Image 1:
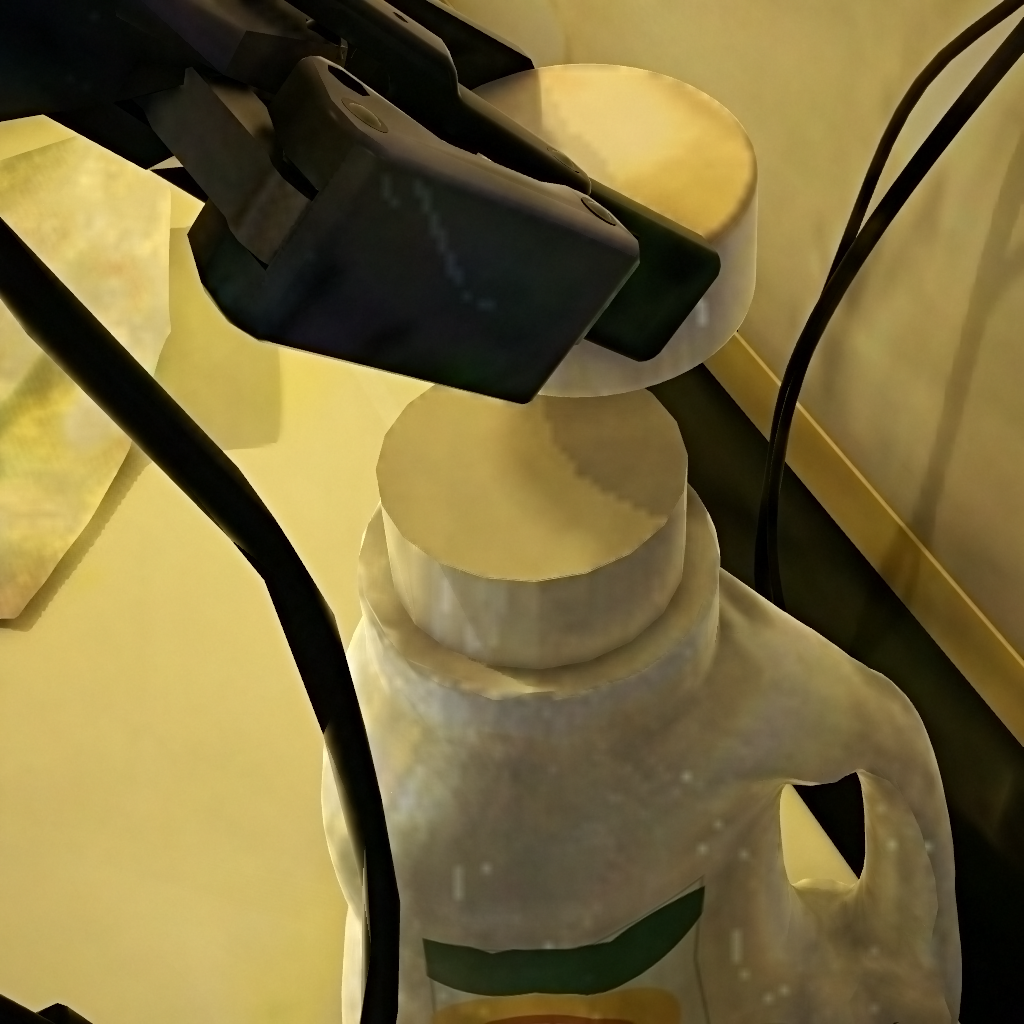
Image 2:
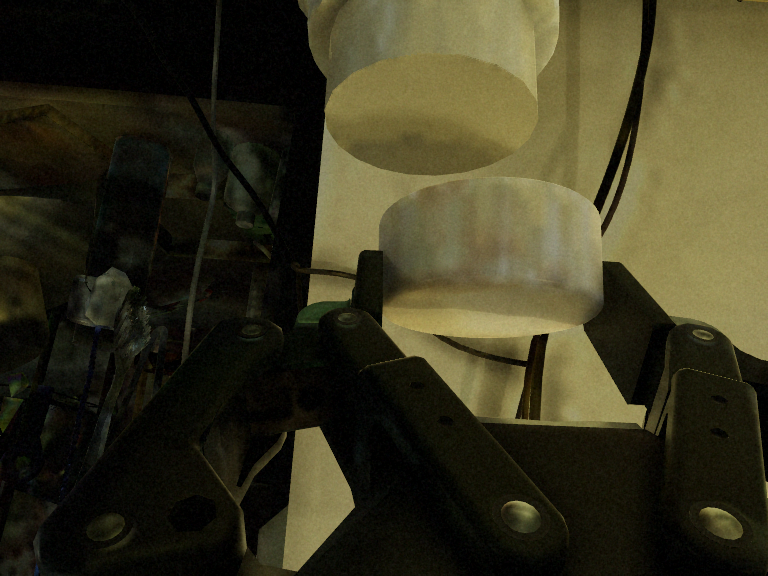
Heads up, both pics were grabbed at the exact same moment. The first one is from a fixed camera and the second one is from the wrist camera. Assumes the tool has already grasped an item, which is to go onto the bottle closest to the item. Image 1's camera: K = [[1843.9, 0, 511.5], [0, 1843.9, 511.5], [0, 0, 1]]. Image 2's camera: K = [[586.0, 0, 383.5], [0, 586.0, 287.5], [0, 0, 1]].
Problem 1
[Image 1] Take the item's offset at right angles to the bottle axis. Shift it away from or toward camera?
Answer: Toward
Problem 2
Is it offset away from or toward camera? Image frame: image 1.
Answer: Away
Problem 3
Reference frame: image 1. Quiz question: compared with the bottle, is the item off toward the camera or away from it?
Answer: Away from it
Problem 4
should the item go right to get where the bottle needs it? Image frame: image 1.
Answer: no
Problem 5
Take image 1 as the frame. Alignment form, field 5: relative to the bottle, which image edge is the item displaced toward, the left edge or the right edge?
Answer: Right edge
